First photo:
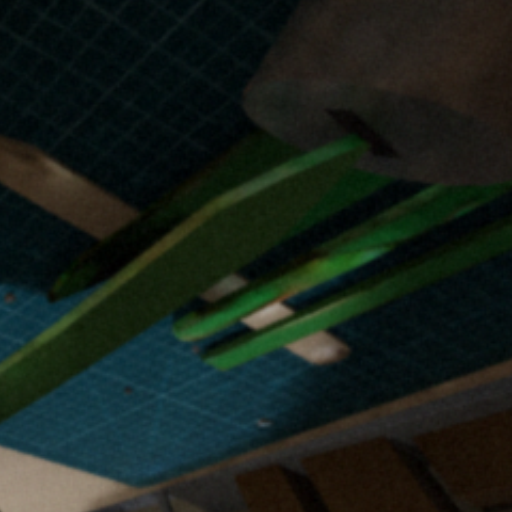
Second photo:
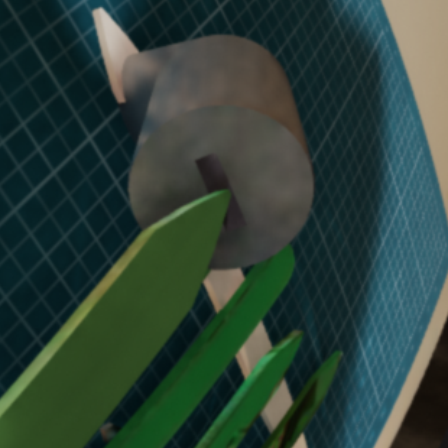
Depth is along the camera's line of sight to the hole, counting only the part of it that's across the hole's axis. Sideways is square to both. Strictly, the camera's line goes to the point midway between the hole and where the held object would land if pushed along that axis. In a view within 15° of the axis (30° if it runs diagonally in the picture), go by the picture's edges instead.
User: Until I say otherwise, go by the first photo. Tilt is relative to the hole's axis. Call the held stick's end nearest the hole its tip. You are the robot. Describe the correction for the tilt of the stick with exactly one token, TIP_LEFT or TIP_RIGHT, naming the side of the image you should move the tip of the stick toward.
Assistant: TIP_LEFT
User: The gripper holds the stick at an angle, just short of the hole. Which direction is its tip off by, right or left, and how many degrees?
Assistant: Right, 22 degrees
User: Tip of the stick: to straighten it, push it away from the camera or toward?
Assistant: Away
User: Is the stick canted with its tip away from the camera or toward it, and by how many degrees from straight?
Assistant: Tip toward the camera, 15°
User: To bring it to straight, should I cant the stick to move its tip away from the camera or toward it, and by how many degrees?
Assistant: Tip away from the camera, 15°
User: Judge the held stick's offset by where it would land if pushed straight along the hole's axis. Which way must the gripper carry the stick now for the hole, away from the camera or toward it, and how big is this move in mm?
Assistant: Away from the camera, 1 mm.
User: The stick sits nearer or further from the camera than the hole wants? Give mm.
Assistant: Nearer, 1 mm.
